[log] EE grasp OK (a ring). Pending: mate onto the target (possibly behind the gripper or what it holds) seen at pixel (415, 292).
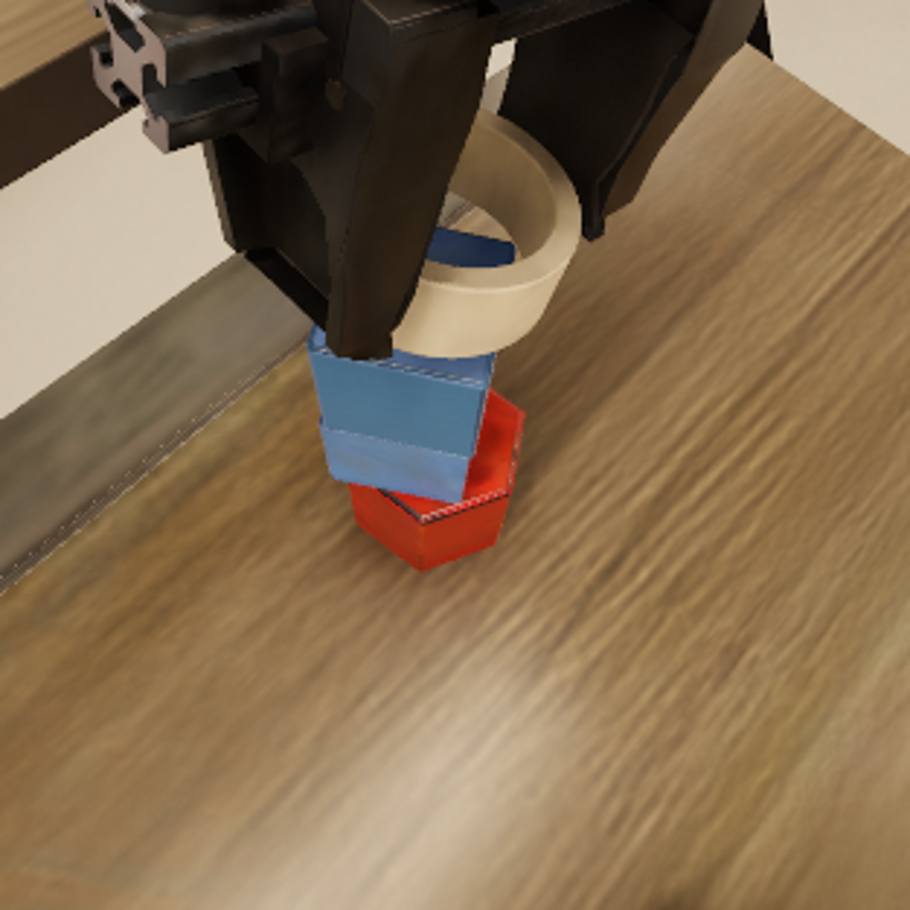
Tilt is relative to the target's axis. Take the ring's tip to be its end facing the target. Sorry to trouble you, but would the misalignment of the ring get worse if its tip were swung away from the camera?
No
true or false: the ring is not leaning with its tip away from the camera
true
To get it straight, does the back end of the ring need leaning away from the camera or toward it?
Toward the camera
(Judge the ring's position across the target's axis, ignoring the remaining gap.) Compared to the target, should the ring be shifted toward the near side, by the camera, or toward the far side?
Toward the near side, 1.8 mm.
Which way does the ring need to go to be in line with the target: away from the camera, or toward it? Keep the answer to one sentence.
It needs to go toward the camera.
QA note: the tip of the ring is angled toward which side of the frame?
Left
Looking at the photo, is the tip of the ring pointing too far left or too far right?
It's pointing too far left.
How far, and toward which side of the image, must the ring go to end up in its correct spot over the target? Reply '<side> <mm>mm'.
left 1.6mm
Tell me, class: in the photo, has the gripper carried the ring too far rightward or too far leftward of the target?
It has carried it too far rightward.
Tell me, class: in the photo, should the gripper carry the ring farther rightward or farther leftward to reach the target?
It should carry it farther leftward.
